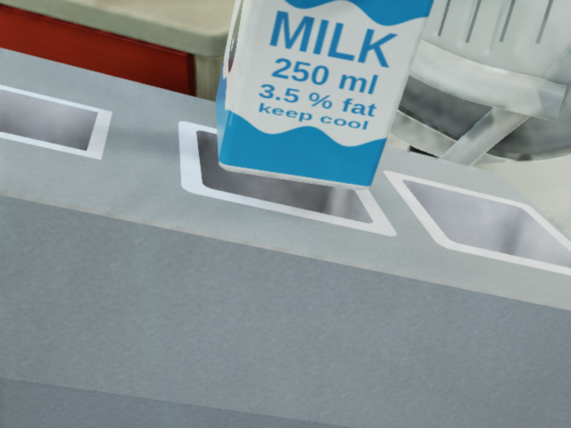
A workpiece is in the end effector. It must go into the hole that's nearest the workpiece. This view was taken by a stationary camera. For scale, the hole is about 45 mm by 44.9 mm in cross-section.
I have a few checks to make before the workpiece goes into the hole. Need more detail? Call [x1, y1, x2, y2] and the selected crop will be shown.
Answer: [160, 0, 480, 320]
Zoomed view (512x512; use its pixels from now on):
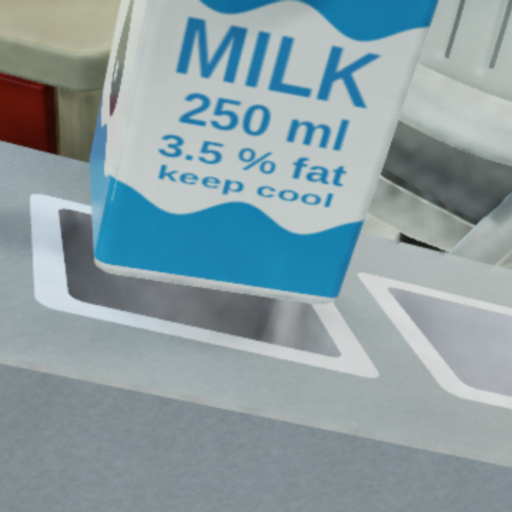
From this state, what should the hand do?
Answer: Swing the workpiece's rear end 3° right and 9° farther from the camera, pivoting on its leading end. Then guide it straight in.
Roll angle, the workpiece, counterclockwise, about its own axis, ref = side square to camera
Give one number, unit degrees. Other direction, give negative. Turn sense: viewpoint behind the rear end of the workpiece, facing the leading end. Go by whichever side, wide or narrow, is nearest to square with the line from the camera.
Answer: 13
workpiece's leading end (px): (203, 237)
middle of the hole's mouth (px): (191, 277)
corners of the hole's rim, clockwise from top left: (57, 205), (284, 260), (346, 360), (68, 299)
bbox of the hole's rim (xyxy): [57, 205, 346, 360]
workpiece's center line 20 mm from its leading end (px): (232, 127)
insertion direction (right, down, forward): [-0.29, 0.89, 0.36]
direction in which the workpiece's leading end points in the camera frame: [-0.23, 0.83, 0.51]
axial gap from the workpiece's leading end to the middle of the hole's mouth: 7.4 mm
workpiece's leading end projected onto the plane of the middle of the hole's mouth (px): (190, 277)
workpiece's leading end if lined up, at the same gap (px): (203, 237)
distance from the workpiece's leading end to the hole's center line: 0.1 mm
